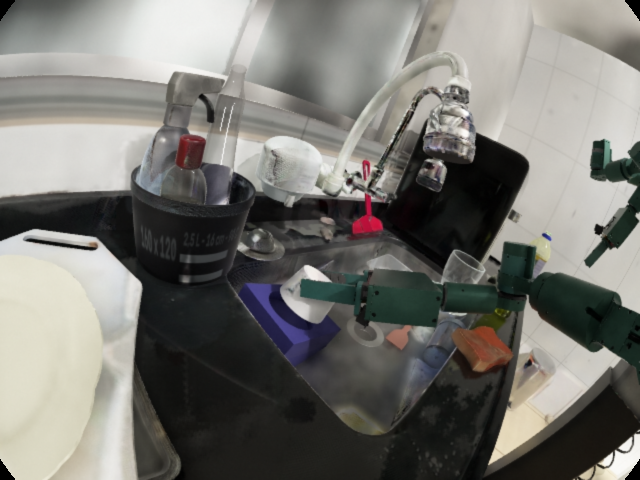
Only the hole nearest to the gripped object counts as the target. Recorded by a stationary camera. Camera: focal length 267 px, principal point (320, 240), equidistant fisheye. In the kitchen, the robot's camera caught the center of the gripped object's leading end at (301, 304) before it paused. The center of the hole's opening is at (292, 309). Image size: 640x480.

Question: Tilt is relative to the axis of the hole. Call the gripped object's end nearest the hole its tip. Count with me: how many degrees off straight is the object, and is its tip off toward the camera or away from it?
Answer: 2 degrees, toward the camera.
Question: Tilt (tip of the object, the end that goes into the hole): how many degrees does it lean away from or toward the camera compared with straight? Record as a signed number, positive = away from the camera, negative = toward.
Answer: -2°
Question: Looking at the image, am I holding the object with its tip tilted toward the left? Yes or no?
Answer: Yes
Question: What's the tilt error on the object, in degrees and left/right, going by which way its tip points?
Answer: 3° left
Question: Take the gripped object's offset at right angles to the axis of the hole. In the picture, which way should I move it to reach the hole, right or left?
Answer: left
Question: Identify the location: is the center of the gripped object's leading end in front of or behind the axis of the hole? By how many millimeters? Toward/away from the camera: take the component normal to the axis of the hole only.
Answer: Can't tell exactly from this view: somewhere between 4 mm in front and 11 mm behind. I'd look again from closer, or from another side.
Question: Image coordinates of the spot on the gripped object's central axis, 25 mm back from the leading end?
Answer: (311, 292)
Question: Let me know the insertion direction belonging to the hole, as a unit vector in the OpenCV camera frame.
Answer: [-0.59, 0.79, 0.19]
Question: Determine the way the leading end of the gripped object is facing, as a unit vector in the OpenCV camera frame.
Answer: [-0.63, 0.76, 0.16]
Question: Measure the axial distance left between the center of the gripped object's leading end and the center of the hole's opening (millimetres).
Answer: 16 mm
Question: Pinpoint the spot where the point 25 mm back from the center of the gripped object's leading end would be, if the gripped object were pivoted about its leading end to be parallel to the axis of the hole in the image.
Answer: (310, 292)
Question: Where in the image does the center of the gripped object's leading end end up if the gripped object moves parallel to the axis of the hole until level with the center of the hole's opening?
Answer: (295, 311)
